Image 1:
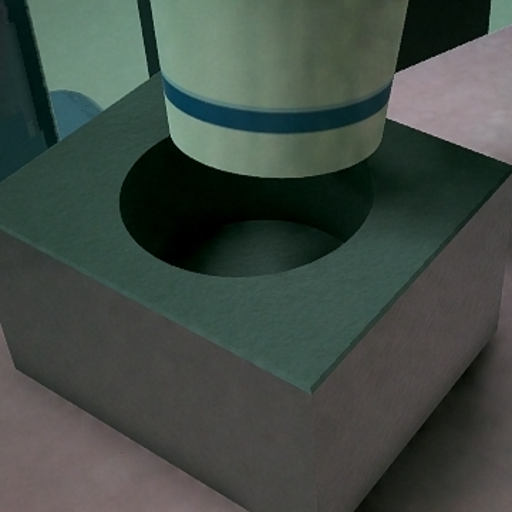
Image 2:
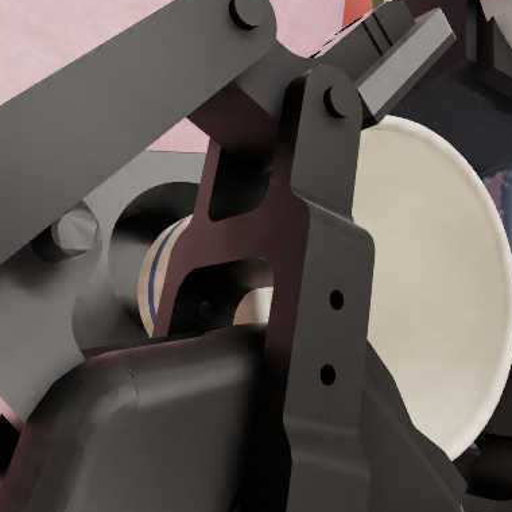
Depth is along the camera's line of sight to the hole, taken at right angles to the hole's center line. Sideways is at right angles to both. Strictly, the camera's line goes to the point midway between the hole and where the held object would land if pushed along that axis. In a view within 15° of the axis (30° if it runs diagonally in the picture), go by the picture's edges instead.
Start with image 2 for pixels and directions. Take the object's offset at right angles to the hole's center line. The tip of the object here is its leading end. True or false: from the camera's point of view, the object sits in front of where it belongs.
True

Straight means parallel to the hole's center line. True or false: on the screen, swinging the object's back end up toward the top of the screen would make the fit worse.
False

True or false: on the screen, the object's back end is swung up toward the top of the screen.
False

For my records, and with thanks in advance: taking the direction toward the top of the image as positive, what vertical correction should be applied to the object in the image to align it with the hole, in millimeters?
+11 mm

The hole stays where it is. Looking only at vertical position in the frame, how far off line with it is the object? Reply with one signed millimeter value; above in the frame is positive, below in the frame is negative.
-11 mm

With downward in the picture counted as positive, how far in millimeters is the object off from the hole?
+11 mm
